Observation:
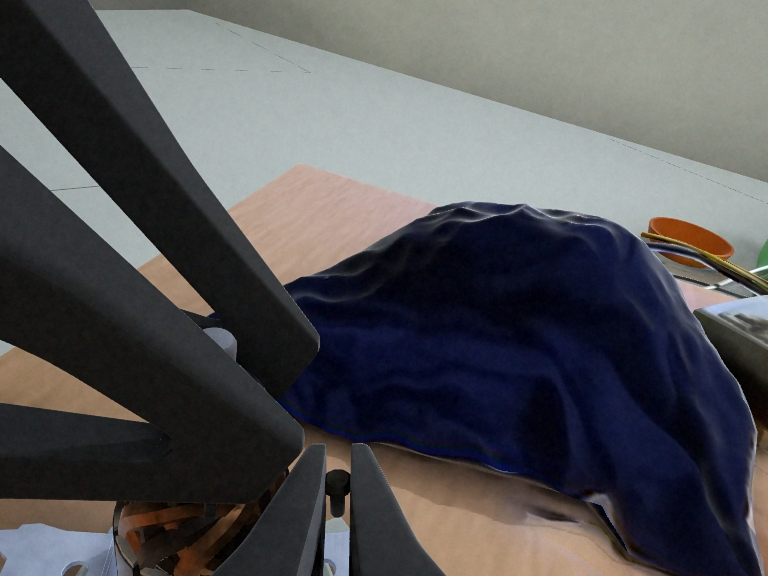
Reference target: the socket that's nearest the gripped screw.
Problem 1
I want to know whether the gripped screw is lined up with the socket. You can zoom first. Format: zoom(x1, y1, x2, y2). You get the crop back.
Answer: zoom(250, 426, 400, 576)
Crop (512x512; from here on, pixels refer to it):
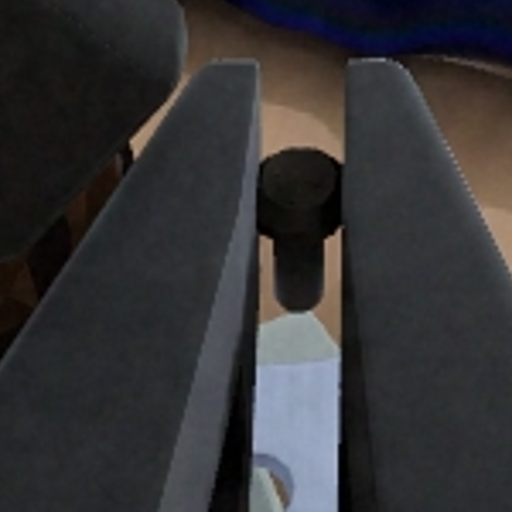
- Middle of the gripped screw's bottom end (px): (299, 296)
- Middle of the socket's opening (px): (255, 487)
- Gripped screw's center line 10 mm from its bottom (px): (298, 176)
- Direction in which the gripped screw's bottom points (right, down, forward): [-0.04, 0.84, 0.54]
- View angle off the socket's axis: 31°
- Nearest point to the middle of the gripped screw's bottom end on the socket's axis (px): (291, 334)
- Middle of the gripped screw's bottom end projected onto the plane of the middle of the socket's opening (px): (263, 448)

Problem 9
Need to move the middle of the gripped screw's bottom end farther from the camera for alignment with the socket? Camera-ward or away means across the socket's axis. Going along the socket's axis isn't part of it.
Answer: No

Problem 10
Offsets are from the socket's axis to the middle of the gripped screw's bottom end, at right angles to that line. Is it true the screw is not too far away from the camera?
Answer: No

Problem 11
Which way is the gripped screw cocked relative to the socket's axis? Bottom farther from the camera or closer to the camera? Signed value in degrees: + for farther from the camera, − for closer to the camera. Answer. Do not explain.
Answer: 2

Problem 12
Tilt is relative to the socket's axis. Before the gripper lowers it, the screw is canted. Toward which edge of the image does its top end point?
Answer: Left
